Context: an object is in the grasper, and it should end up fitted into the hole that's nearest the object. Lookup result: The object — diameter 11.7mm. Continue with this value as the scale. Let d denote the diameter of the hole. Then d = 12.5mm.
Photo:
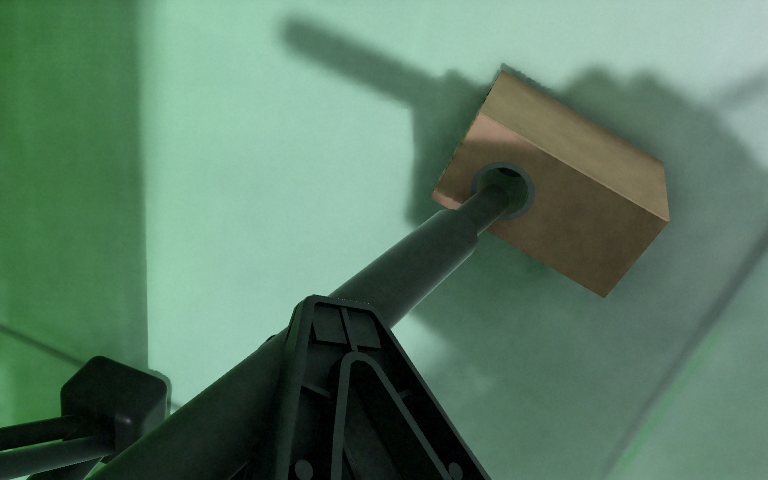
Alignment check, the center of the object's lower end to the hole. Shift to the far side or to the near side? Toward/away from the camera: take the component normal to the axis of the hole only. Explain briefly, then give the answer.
Leading end at x=495, y=198, hole at x=502, y=191
Gap along the axis ≈ 1.2 mm
Pushed straight in, it lands at x=496, y=196
Its miss has a component of 6.4 px to the far side
Scale that way ≈ 3.73 px/mm
Offset = 6.4 / 3.73 = 1.7 mm
So: near side
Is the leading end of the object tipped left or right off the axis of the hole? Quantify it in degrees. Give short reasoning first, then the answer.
Leading end at x=495, y=198
50 mm back along its center line: x=390, y=286
If it were straight, that would be at x=454, y=311
The difference has a component of 68.9 px left
At about 5.37 px/mm, that's 68.9 / 5.37 = 12.8 mm
Its tail end leans asin(12.8 / 50) = 15° that way, so its leading end points right
So: right, 15°
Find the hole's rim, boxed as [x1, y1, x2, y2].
[476, 167, 528, 214]
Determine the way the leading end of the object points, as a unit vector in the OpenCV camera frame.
[0.52, -0.38, 0.77]
